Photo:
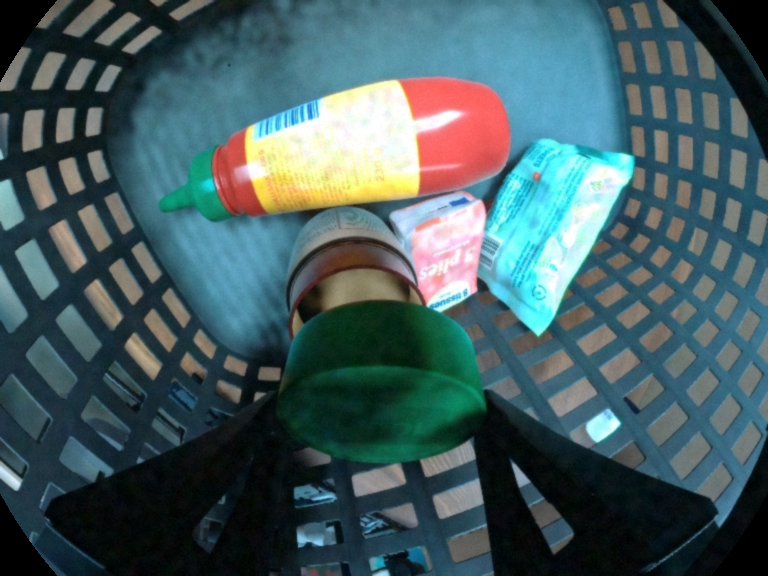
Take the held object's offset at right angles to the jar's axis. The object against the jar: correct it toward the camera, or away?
toward the camera
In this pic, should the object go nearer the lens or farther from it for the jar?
Nearer
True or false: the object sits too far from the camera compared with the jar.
True
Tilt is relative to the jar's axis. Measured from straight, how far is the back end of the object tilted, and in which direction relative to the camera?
6°, away from the camera
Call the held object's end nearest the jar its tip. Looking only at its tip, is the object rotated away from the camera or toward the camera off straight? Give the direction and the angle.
Toward the camera, 6°
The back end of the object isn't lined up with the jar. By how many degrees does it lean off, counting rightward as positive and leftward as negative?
-12°
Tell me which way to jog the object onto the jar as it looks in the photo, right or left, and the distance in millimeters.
Left, 5 millimeters
